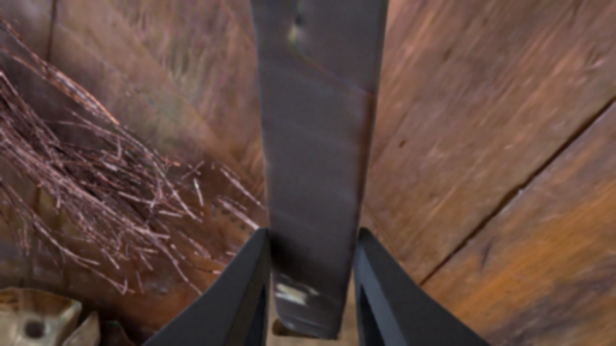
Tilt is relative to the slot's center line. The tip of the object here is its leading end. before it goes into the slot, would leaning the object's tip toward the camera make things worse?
no
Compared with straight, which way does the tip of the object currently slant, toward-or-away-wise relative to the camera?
Away from the camera
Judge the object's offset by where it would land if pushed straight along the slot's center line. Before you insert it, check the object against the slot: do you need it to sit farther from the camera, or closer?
Farther
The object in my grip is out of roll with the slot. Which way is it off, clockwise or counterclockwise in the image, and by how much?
Clockwise, by 13.2°.
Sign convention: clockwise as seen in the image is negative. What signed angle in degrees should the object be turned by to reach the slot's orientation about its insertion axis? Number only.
13.2
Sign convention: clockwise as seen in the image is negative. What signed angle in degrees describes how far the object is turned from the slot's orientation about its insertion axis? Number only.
-13.2
